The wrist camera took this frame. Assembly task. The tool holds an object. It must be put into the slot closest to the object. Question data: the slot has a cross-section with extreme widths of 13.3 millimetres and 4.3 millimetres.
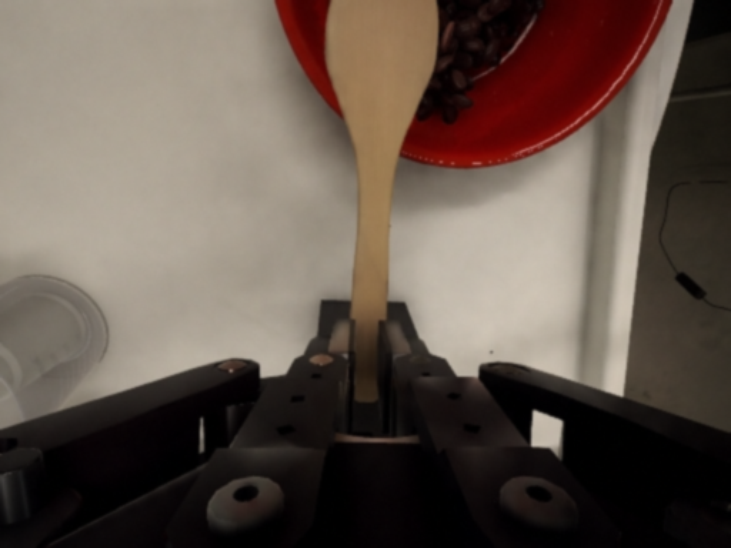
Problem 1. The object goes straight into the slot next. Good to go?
Not yet. Roll the object 3.7° counterclockwise, as seen from its back end. Move the object 3.2 mm left and 4.8 mm towards the camera. Then guide it straight in.
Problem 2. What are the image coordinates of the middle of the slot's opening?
[353, 436]
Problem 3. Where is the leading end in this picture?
[365, 401]
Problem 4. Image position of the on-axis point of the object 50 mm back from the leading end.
[372, 261]
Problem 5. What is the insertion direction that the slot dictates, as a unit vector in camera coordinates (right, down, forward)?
[-0.05, 0.95, 0.31]
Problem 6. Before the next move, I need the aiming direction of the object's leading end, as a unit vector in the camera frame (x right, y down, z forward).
[-0.04, 0.95, 0.29]
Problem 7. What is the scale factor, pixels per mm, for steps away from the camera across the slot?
2.0
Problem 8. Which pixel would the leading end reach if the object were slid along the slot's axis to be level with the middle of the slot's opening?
[363, 427]
